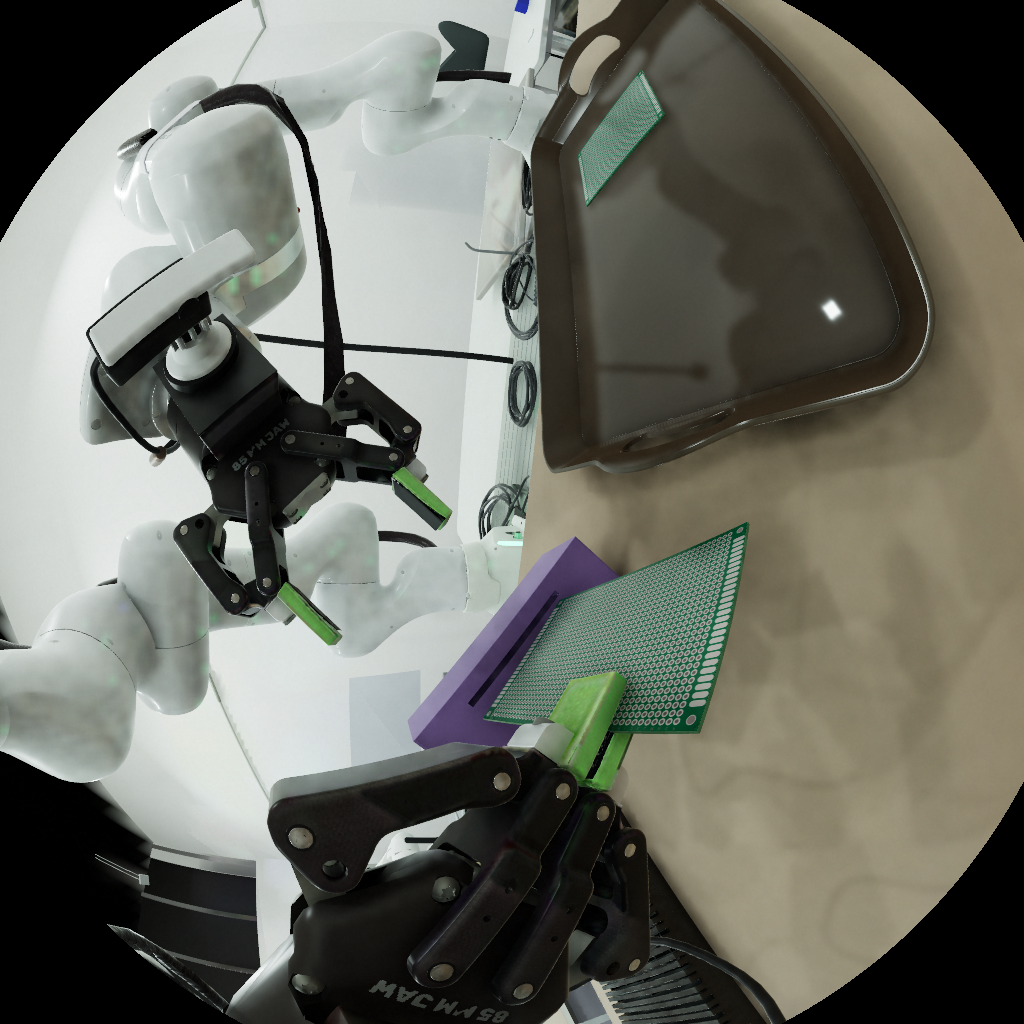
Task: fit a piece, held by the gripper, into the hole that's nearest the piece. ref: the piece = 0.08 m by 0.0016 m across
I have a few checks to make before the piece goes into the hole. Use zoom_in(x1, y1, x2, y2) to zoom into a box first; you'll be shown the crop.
zoom_in(370, 510, 830, 970)
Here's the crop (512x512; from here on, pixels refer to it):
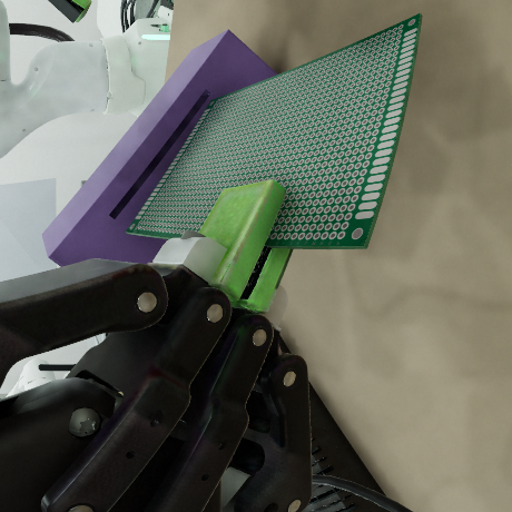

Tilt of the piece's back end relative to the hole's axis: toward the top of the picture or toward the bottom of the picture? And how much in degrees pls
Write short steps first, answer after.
Leading end at (173, 162)
50 mm back along its center line: (241, 150)
If it were straight, that would be at (219, 166)
The difference has a component of 17.3 px toward the top of the picture
At about 2.68 px/mm, that's 17.3 / 2.68 = 6.5 mm
Its back end leans asin(6.5 / 50) = 7° that way, so its leading end points toward the bottom of the picture
So: up, 7°

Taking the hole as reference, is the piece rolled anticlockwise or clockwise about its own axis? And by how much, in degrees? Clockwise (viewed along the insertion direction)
0°

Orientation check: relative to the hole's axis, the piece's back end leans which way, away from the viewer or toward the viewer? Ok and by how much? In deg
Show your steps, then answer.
If it were straight, the piece would be seen about 20° from end-on
It's seen about 31° from end-on
Its back end leans 31 - 20 = 11° away from the viewer, so its leading end points toward the viewer
So: away, 11°

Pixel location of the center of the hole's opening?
(162, 152)

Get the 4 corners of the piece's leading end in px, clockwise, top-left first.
(211, 100), (213, 102), (128, 233), (125, 231)

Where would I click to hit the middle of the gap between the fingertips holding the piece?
(265, 191)

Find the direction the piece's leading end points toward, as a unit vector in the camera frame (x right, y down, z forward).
[-0.48, 0.39, 0.79]

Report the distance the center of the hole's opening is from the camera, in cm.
22.5 cm

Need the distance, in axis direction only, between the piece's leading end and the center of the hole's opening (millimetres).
15.6 mm

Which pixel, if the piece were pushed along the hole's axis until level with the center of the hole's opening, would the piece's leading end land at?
(162, 161)

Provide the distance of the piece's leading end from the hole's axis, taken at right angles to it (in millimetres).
4.6 mm

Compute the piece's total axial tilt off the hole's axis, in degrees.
13°
